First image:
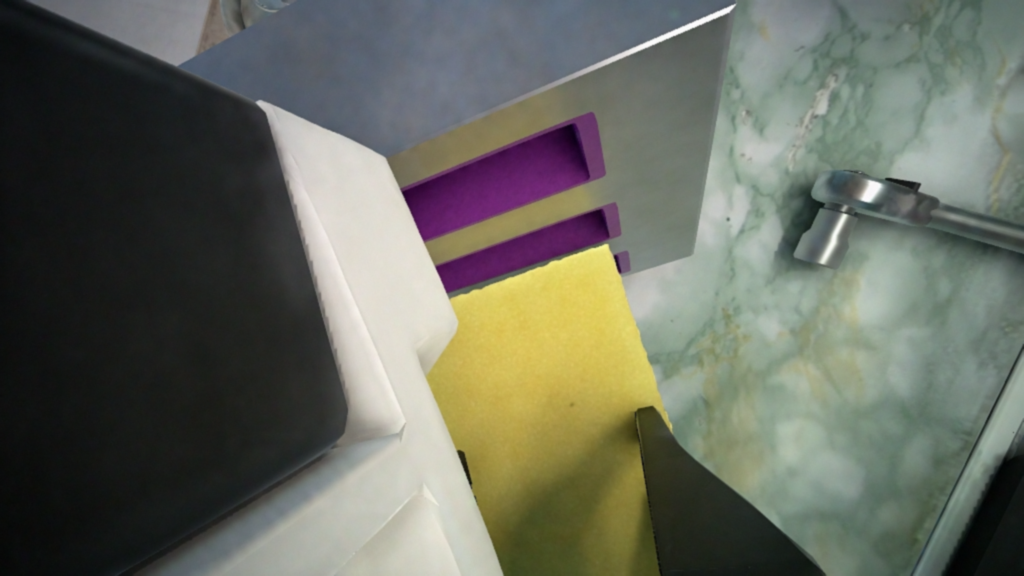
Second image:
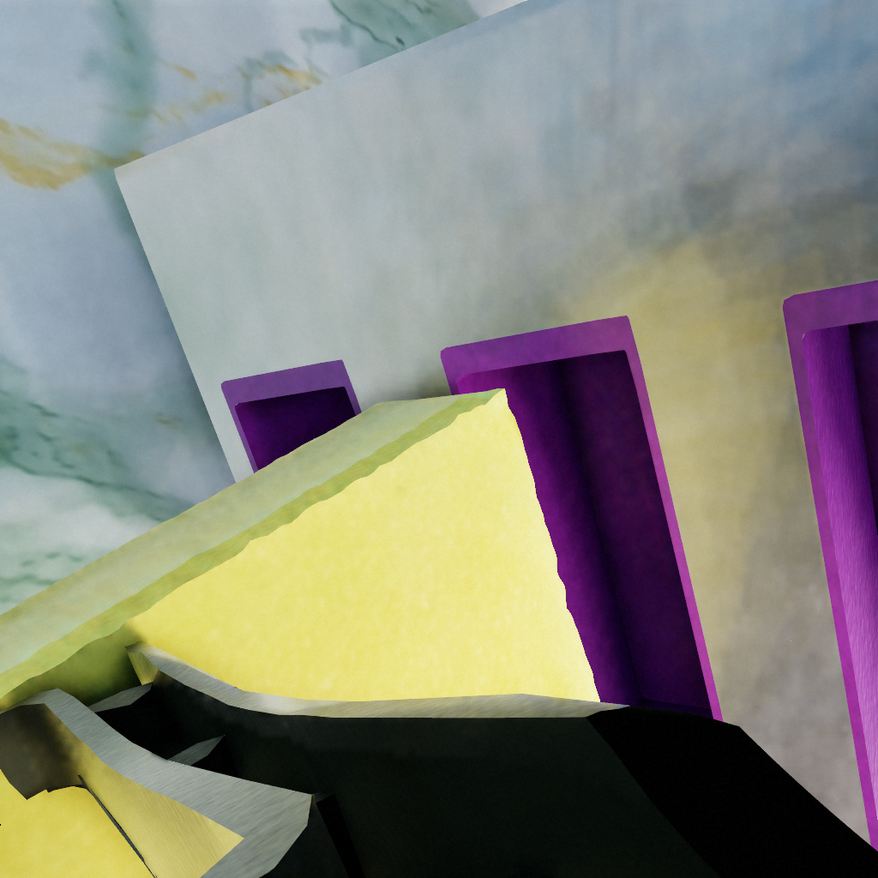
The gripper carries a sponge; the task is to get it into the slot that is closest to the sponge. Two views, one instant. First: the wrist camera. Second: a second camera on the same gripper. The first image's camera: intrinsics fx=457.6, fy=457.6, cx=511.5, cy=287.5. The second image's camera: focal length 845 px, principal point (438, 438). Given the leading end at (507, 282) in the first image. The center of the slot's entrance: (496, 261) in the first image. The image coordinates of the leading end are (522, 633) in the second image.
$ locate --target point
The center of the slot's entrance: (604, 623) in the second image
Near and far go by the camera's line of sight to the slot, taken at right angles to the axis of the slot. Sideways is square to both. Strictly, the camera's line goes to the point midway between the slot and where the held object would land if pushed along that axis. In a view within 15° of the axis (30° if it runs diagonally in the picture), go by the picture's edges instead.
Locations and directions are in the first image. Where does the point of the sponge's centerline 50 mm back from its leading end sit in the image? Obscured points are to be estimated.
(553, 434)
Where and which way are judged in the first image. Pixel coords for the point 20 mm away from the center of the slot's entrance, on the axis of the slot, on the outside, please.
(510, 323)
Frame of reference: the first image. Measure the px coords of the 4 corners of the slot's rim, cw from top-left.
(376, 287), (602, 207), (611, 237), (414, 303)
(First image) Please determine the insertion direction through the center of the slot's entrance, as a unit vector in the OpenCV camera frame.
[-0.22, -0.92, 0.32]
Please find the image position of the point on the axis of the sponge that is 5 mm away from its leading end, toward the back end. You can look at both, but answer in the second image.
(499, 655)
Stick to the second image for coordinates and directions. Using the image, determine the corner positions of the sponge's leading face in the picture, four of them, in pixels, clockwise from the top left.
(386, 393), (511, 386), (653, 862), (531, 812)
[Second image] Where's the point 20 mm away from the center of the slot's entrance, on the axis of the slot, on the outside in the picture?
(540, 728)
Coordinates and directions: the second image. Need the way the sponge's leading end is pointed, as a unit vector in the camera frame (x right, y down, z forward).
[0.65, -0.42, 0.63]
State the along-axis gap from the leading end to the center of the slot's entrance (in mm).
4 mm
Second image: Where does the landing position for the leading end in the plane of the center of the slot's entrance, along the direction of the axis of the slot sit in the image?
(535, 616)
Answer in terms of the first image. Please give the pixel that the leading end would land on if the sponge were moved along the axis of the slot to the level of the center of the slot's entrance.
(505, 271)
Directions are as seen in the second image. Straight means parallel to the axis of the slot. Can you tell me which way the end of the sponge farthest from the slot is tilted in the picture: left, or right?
Left
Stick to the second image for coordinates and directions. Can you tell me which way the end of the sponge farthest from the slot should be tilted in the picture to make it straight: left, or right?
Right
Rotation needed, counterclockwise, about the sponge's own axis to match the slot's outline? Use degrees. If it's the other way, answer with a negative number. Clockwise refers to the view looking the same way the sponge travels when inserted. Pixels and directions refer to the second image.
-1
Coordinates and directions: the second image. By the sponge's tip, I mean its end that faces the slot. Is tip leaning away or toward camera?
toward
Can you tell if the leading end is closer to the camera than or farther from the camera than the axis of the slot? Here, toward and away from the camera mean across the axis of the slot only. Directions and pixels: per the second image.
Farther
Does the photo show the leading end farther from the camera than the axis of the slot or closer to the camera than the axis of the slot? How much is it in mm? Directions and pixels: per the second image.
Farther, 6 mm
